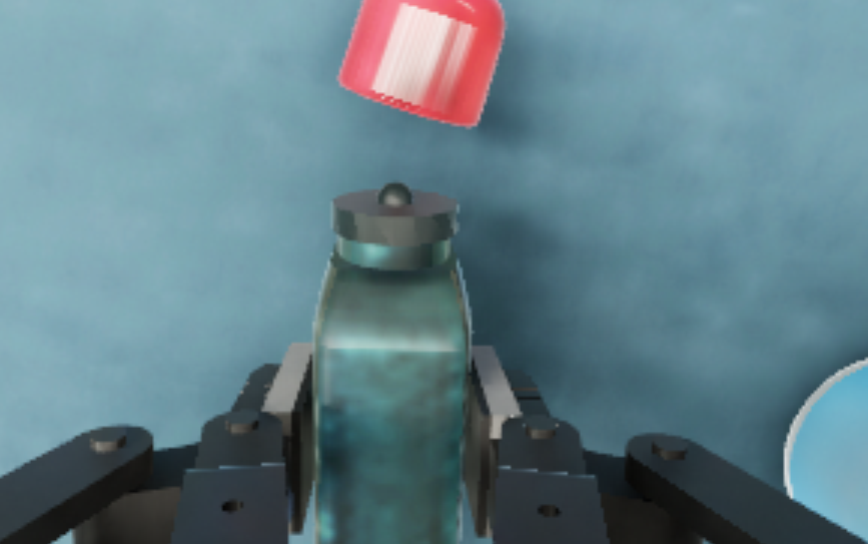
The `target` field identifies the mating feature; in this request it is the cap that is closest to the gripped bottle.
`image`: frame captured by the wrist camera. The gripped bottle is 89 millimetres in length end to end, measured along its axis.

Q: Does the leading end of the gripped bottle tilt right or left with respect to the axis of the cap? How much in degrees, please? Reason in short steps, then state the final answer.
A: Leading end at [395, 181]
50 mm back along its center line: [390, 423]
If it were straight, that would be at [322, 415]
The difference has a component of 67.9 px right
At about 4.93 px/mm, that's 67.9 / 4.93 = 13.8 mm
Its rear end leans asin(13.8 / 50) = 16° that way, so its leading end points left
=> left, 16°
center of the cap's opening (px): [407, 105]
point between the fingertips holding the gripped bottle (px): [391, 399]
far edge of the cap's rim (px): [408, 101]
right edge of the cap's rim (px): [467, 125]
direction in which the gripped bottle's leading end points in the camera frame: [0.02, -0.96, -0.27]
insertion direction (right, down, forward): [0.30, -0.92, -0.24]
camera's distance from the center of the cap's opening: 14.6 cm
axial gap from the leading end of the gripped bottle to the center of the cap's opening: 13.1 mm
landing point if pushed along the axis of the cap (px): [417, 113]
